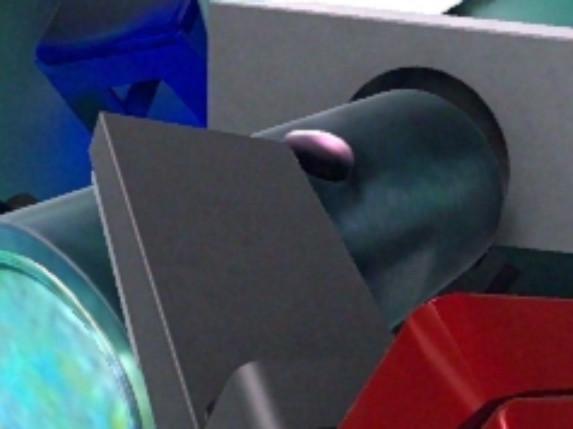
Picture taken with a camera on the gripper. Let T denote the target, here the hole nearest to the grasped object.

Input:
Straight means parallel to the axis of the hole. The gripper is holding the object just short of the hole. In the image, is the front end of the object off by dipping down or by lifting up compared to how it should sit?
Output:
up
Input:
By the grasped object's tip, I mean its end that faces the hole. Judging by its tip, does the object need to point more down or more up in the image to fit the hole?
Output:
down
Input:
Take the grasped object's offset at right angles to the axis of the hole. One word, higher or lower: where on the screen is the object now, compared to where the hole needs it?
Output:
lower
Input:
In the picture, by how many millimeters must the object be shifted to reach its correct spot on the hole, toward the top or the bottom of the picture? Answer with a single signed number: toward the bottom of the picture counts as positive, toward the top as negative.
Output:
-4 mm
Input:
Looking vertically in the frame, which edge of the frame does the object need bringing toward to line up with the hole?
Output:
The top edge
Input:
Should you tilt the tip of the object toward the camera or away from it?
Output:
away
